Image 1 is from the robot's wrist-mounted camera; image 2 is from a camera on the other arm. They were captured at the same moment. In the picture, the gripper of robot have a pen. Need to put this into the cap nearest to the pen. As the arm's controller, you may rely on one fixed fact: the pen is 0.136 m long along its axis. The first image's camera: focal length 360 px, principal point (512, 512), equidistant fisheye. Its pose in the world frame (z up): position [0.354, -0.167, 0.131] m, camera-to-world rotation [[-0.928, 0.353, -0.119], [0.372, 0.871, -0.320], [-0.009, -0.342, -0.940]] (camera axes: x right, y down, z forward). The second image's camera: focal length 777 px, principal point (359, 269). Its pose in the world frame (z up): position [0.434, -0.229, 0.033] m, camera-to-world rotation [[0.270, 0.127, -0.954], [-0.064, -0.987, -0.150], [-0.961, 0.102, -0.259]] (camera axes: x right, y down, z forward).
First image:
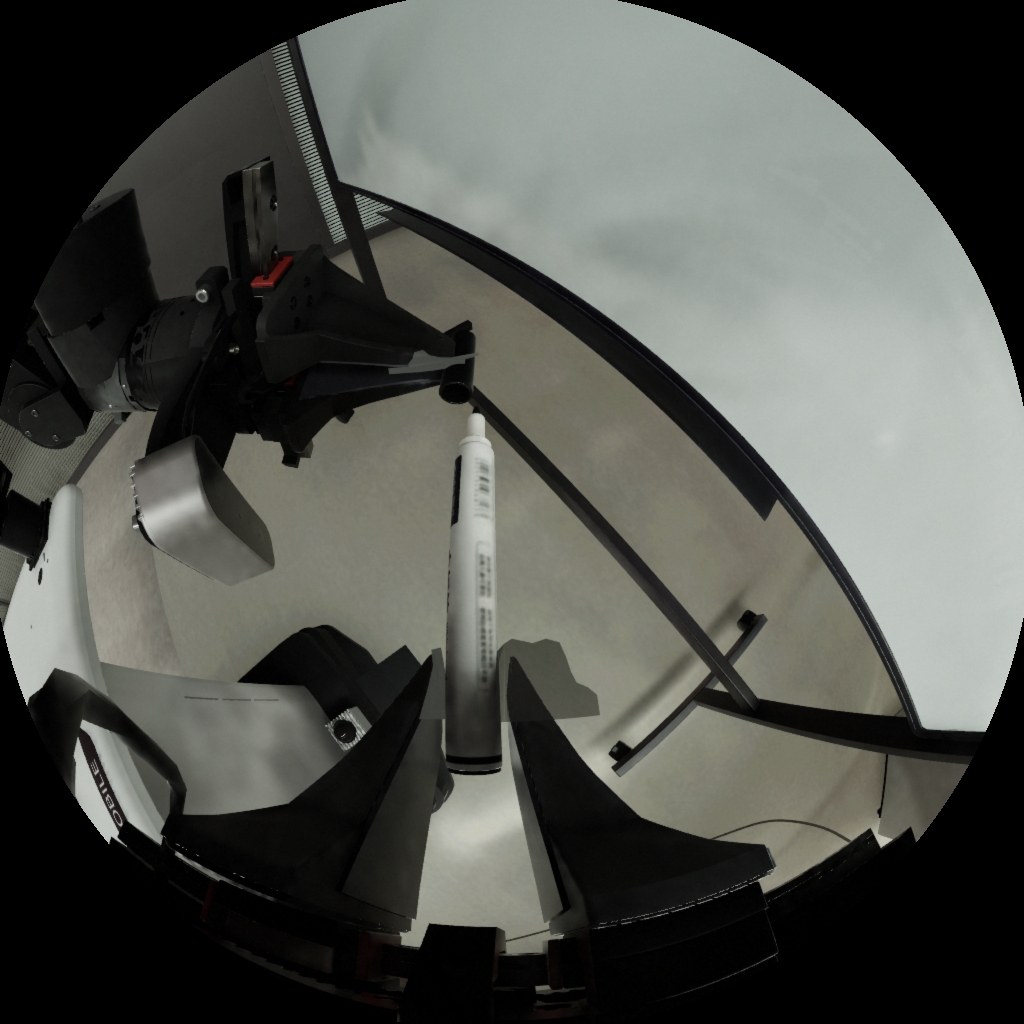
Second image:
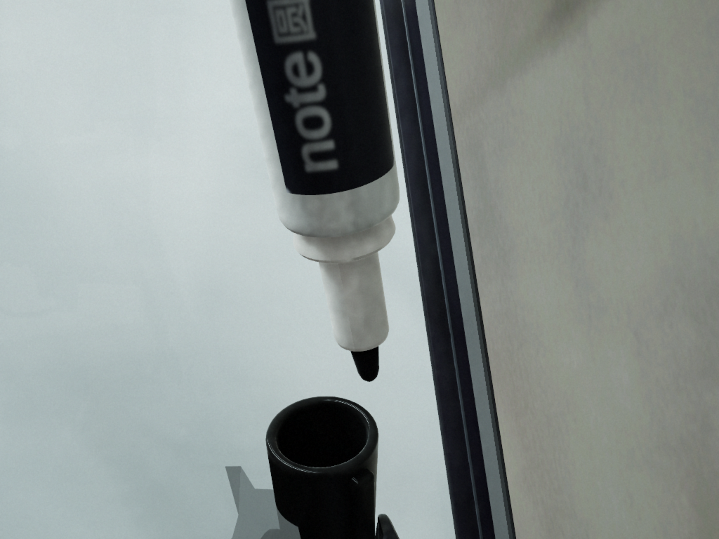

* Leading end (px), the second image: (370, 379)
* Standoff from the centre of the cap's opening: 0.1 mm
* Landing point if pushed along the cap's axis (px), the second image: (370, 380)
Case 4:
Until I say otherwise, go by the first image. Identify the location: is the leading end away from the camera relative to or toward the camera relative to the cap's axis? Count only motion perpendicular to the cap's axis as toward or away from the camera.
Away
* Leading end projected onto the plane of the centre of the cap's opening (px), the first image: (476, 406)
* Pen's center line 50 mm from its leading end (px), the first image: (473, 505)
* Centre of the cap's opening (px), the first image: (455, 393)
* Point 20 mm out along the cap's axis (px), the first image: (450, 432)
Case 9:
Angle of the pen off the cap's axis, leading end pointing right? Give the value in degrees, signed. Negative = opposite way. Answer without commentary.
-1
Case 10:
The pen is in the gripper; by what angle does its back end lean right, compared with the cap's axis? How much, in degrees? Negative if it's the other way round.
1
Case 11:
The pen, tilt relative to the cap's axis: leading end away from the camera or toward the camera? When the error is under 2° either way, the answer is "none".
Away
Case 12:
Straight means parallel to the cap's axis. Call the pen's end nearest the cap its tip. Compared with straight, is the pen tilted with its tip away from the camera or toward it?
It's tilted with its tip away from the camera.
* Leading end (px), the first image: (476, 406)
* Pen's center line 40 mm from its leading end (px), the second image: (320, 101)
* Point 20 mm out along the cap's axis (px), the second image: (315, 300)
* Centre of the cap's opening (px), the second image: (322, 431)
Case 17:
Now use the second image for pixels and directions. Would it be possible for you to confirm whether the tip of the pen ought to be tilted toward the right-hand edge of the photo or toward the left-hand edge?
It ought to be tilted toward the left-hand edge.
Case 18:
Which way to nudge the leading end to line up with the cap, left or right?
Left
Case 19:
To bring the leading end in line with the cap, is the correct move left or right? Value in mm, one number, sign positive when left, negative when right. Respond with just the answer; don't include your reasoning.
6.5
